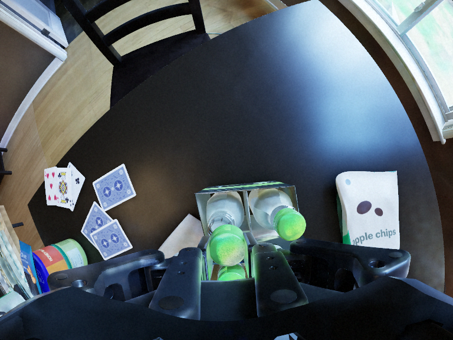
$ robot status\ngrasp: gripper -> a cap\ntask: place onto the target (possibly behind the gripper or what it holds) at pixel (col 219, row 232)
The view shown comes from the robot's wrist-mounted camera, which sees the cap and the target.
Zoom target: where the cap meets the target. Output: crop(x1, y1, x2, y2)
crop(180, 190, 280, 290)
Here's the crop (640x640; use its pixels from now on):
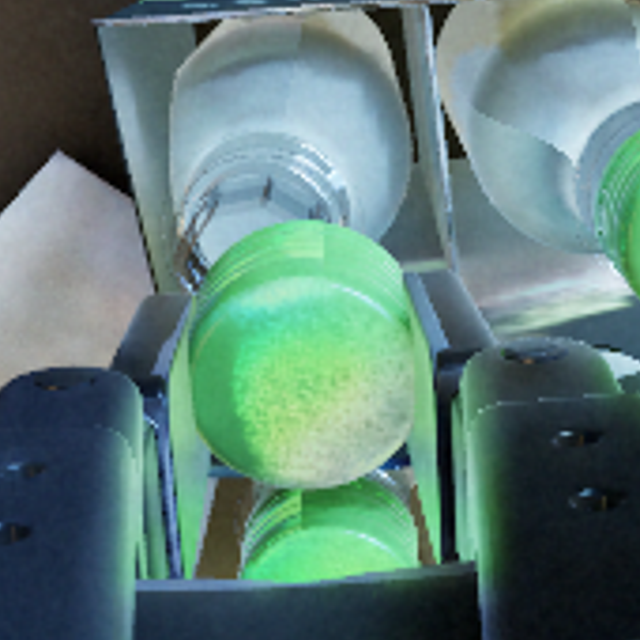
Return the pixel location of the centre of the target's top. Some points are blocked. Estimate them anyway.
(251, 273)
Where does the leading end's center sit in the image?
(305, 324)
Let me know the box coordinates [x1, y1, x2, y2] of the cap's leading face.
[193, 219, 417, 422]
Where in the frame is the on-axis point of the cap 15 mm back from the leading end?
(303, 379)
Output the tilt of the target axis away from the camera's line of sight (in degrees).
18°
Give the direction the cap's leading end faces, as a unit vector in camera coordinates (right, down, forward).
[0.02, -0.04, 1.00]
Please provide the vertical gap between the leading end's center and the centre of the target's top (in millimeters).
15.9 mm
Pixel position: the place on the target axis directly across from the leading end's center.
(241, 314)
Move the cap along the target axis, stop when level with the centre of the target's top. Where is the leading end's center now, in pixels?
(309, 282)
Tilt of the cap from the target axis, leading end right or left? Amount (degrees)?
left, 1°
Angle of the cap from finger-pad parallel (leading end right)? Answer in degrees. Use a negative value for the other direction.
+2
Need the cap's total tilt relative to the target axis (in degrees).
3°
